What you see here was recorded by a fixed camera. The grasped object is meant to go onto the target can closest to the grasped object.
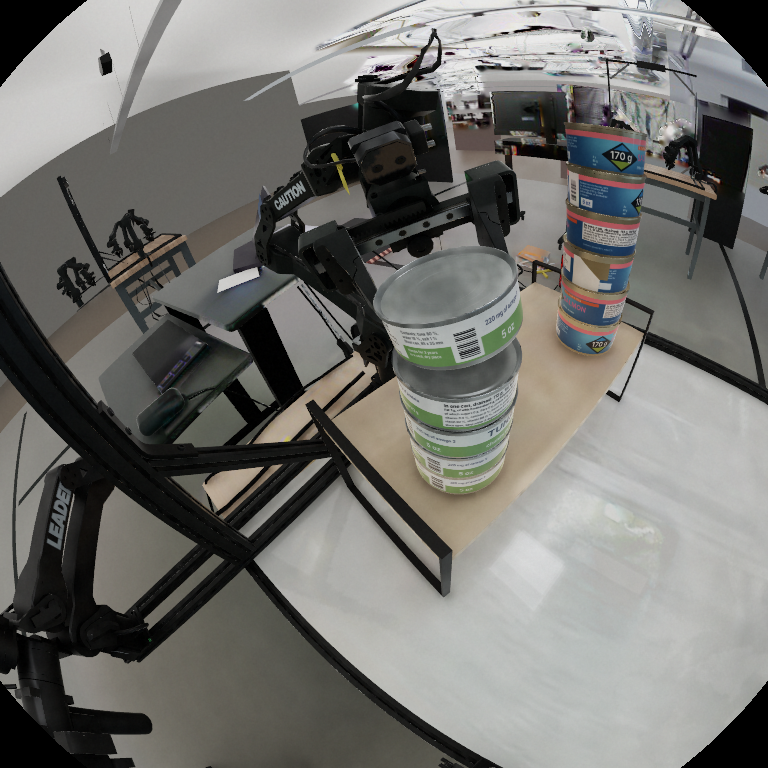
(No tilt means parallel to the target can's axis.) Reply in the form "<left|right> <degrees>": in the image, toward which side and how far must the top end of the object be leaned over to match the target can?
right 11
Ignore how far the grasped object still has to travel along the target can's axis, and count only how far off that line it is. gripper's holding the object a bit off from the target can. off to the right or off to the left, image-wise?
to the right
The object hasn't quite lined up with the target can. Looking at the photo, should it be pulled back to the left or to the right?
It should be pulled back to the left.
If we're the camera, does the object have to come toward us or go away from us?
toward us
